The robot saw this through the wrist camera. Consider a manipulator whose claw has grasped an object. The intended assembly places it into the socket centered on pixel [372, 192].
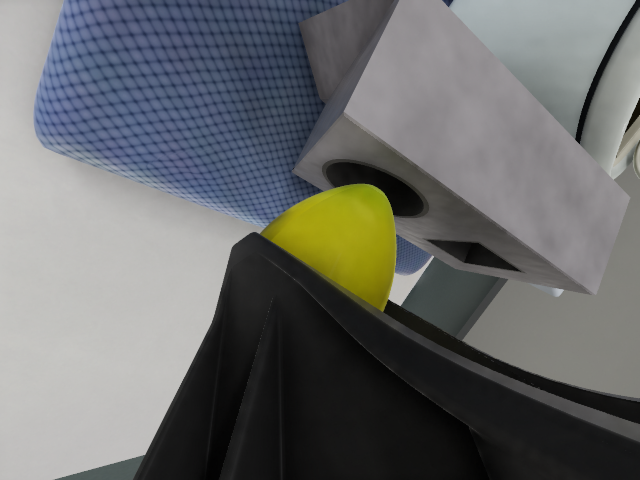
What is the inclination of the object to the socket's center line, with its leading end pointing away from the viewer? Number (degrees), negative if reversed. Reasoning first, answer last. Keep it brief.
If it were straight, the object would be seen about 68° from end-on
It's seen about 77° from end-on
Its rear end leans 77 - 68 = 9° away from the viewer, so its leading end points toward the viewer
Final answer: -9
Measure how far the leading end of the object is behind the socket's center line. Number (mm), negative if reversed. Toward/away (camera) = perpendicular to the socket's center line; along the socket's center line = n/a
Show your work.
Leading end at [378, 189], socket at [372, 192]
Gap along the axis ≈ 10.3 mm
Pushed straight in, it lands at [389, 165]
Its miss has a component of 30.6 px toward the viewer
Scale that way ≈ 0.92 px/mm
Offset = 30.6 / 0.92 = 33.3 mm
Final answer: -33.3
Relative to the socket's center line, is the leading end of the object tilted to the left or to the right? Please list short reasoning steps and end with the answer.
Leading end at [378, 189]
30 mm back along its center line: [332, 253]
If it were straight, that would be at [344, 260]
The difference has a component of 14.4 px to the left
At about 2.66 px/mm, that's 14.4 / 2.66 = 5.4 mm
Its rear end leans asin(5.4 / 30) = 10° that way, so its leading end points to the right
Final answer: right
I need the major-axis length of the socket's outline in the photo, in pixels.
105 px
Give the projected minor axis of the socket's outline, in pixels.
38 px
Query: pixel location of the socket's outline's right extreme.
[420, 213]
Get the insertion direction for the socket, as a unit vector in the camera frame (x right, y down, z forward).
[0.43, -0.90, 0.09]
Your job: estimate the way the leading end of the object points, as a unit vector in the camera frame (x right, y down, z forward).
[0.57, -0.82, -0.07]
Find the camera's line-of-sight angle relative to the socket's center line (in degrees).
70 degrees
